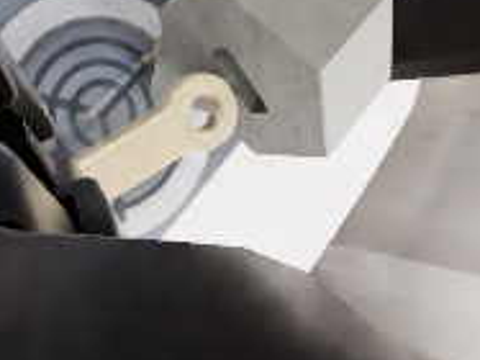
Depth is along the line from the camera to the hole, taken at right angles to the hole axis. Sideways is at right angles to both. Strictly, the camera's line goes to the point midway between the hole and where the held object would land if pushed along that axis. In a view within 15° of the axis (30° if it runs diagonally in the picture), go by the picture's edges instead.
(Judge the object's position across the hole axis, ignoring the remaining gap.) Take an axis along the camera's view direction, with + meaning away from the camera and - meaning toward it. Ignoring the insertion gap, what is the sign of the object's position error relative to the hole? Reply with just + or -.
+

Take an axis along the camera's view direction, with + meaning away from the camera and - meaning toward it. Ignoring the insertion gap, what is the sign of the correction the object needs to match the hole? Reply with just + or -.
-

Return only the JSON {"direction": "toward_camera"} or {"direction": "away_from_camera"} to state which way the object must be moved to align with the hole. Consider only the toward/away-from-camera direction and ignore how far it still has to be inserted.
{"direction": "toward_camera"}

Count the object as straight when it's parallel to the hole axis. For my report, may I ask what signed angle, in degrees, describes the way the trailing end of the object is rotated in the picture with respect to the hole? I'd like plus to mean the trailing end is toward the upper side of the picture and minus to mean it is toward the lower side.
+12.0°
